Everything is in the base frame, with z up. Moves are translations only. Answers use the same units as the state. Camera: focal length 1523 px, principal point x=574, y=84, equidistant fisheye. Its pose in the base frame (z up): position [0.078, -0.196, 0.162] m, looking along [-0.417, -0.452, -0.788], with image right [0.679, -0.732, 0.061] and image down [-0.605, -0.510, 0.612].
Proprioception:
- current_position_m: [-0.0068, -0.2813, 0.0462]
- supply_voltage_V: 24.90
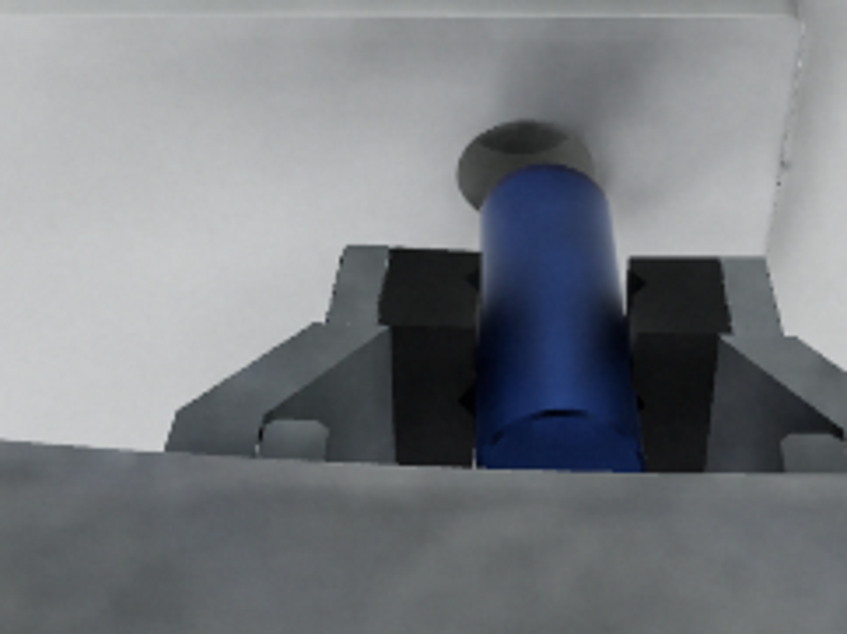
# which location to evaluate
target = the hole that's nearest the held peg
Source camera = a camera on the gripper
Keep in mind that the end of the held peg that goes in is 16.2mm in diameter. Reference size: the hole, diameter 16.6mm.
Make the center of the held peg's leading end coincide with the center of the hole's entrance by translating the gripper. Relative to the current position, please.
[0.0014, 0.0043, -0.0040]
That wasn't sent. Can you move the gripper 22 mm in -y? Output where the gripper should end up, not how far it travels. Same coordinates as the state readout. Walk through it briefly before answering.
Now at [-0.0068, -0.2813, 0.0462]
Move by [0.0000, -0.0220, 0.0000]
x: -0.0068 + 0.0000 = -0.0068
y: -0.2813 - 0.0220 = -0.3033
z: 0.0462 + 0.0000 = 0.0462
Answer: [-0.0068, -0.3033, 0.0462]
